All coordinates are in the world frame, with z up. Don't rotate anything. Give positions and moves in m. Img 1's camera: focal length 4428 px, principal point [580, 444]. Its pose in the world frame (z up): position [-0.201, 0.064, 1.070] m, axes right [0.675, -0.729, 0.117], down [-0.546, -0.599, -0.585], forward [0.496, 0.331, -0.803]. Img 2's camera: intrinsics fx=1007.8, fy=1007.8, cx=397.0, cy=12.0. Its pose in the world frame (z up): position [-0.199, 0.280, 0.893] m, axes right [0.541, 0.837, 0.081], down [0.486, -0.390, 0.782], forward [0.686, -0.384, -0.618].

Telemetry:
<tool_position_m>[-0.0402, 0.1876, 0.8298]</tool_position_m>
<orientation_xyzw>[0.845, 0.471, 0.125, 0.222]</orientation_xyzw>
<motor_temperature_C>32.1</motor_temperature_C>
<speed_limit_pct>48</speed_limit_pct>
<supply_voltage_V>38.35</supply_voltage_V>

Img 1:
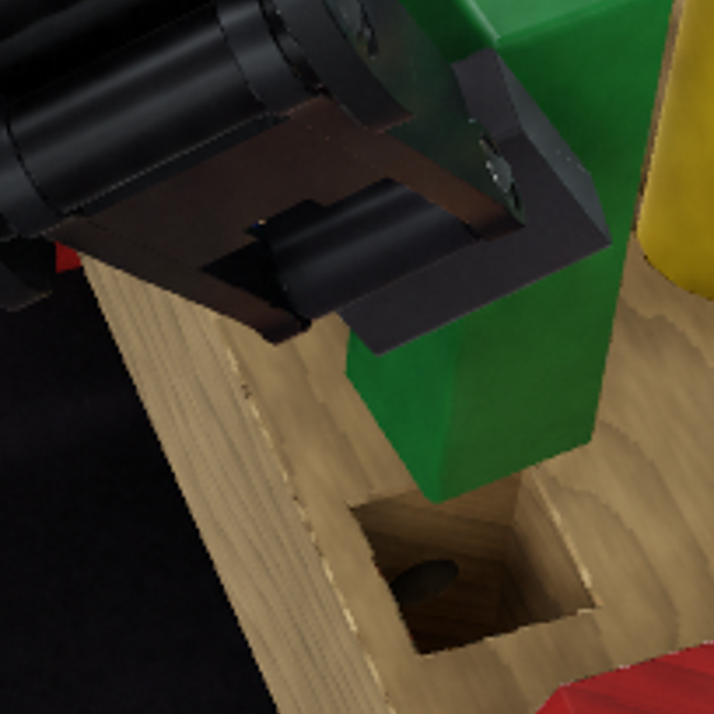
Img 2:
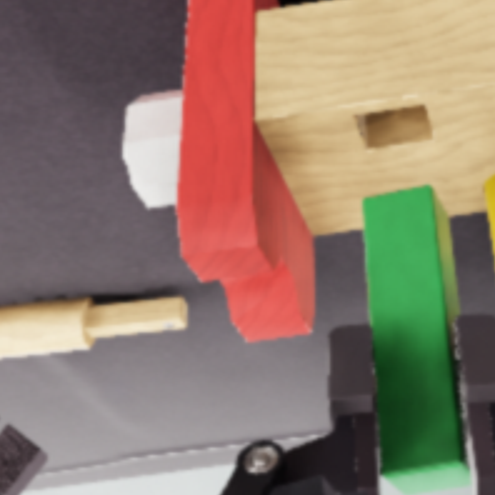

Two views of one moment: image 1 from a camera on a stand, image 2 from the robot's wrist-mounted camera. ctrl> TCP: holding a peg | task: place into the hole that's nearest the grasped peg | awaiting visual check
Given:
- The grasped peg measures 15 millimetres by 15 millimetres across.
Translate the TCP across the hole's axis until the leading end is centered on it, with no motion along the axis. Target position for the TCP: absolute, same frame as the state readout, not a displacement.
[-0.0384, 0.1860, 0.8298]
